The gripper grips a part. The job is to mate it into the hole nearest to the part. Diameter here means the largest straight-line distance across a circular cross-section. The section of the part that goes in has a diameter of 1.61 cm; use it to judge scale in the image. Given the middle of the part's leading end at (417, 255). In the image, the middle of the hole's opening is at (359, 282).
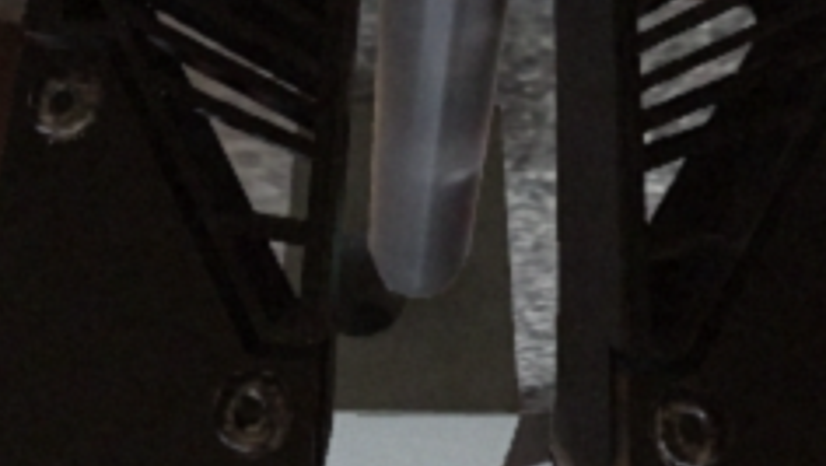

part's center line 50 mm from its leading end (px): (439, 45)
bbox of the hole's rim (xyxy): [308, 232, 409, 336]
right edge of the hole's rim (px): (410, 286)
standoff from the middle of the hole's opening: 21.5 mm
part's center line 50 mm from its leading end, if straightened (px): (437, 86)
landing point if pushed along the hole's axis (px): (411, 308)

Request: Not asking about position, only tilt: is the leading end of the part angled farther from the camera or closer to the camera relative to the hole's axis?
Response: closer

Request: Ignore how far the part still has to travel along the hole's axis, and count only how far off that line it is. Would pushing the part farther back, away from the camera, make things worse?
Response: No
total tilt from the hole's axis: 7 degrees
